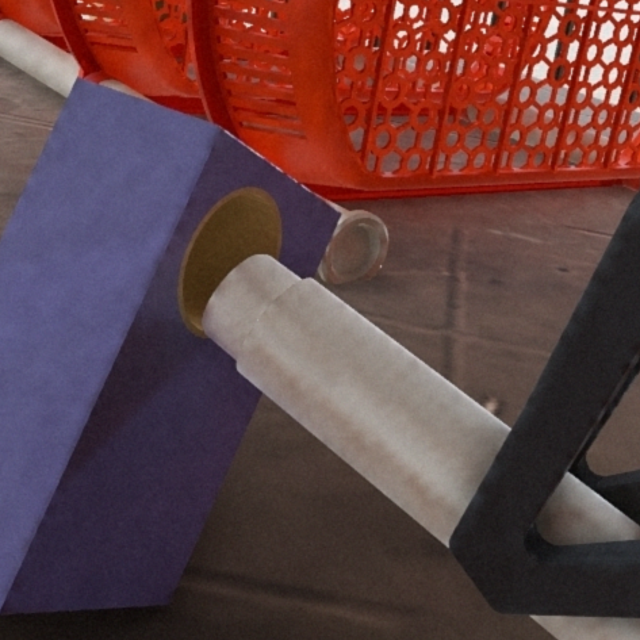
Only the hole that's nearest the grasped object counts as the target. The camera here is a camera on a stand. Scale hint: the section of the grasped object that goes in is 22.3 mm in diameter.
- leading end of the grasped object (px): (235, 292)
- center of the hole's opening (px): (232, 263)
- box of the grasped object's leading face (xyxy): [199, 251, 269, 332]
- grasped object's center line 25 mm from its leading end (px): (335, 372)
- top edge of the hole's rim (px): (261, 196)
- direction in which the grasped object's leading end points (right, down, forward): [-0.77, -0.58, 0.28]
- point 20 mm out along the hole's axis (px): (316, 298)
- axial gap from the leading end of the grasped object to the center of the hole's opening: 4.3 mm
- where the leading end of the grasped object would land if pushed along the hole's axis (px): (217, 285)
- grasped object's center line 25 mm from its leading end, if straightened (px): (343, 339)

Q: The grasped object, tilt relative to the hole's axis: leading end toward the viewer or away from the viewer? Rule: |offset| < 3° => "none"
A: toward

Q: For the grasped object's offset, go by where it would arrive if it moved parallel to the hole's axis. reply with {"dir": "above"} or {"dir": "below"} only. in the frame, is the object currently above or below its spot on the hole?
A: {"dir": "below"}

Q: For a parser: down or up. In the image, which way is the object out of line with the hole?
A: down

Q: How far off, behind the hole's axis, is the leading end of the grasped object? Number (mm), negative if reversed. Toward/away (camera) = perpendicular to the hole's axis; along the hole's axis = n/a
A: -1.7

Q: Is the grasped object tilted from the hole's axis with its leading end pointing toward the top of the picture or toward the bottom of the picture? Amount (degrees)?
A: 14° up

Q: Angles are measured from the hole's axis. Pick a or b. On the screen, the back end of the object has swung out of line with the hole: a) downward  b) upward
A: a
